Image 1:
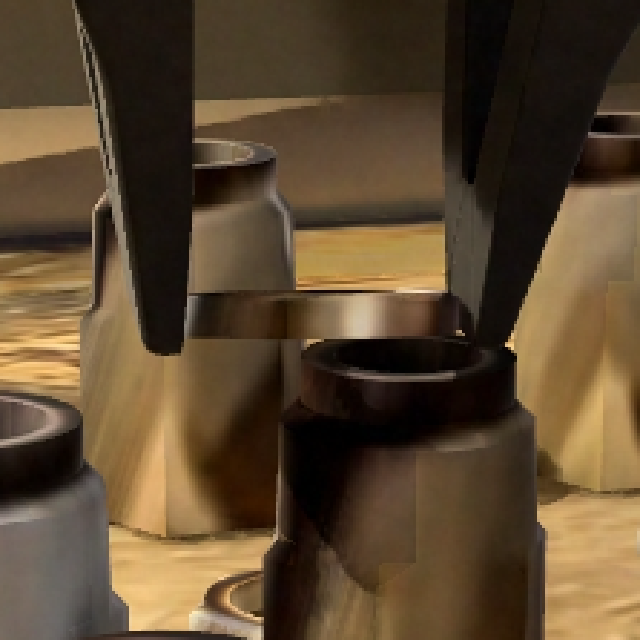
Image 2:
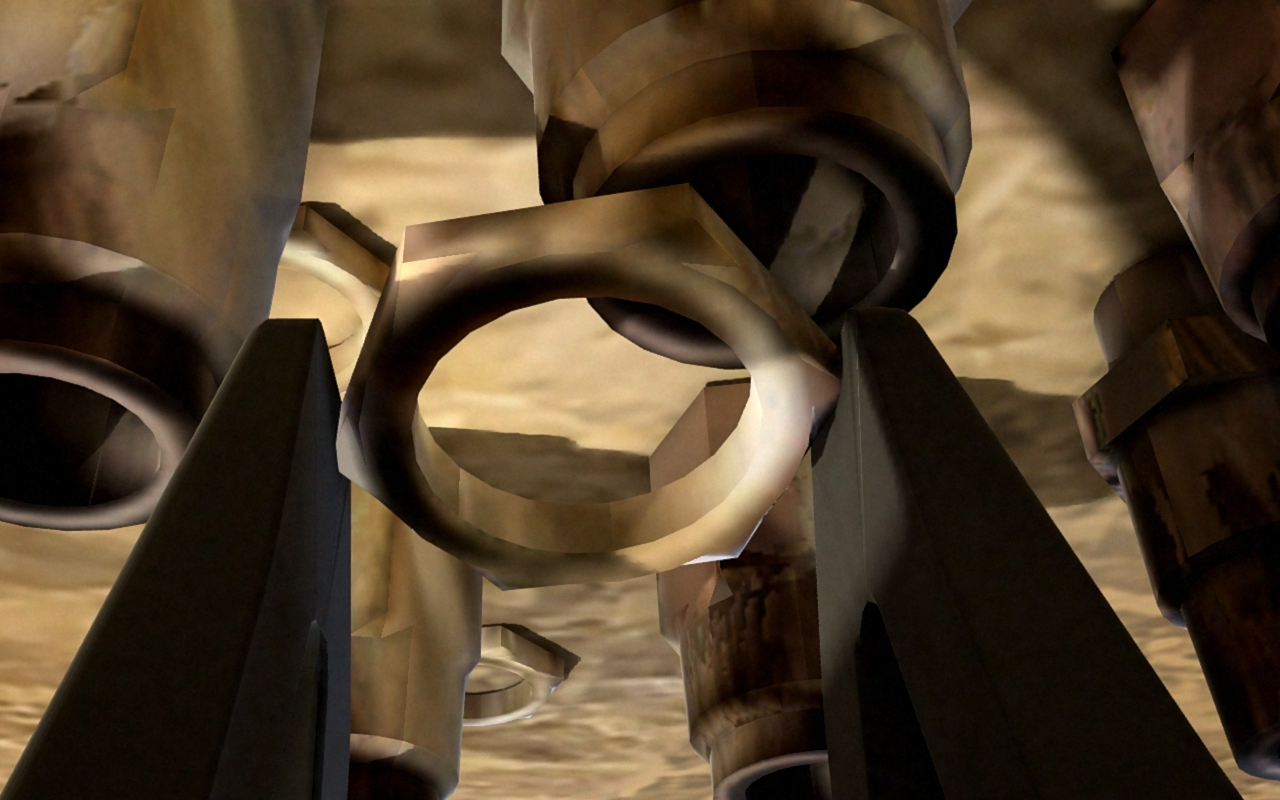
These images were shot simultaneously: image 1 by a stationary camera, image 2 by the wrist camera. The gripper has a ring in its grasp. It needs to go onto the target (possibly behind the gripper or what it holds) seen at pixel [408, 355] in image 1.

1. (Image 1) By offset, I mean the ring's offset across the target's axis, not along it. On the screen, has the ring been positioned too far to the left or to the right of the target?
It has been positioned too far to the left.
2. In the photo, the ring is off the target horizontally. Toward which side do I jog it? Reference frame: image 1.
The right side
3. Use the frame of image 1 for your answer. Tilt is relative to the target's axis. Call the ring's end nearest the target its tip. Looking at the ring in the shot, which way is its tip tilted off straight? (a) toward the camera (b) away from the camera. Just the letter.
a
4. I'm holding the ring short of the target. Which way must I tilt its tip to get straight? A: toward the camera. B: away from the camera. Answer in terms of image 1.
B
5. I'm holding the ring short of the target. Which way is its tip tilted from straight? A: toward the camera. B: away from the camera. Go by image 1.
A
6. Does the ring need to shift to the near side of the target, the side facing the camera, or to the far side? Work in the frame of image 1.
far
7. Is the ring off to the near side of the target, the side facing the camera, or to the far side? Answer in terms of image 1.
near
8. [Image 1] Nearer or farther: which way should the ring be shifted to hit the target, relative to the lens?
Farther
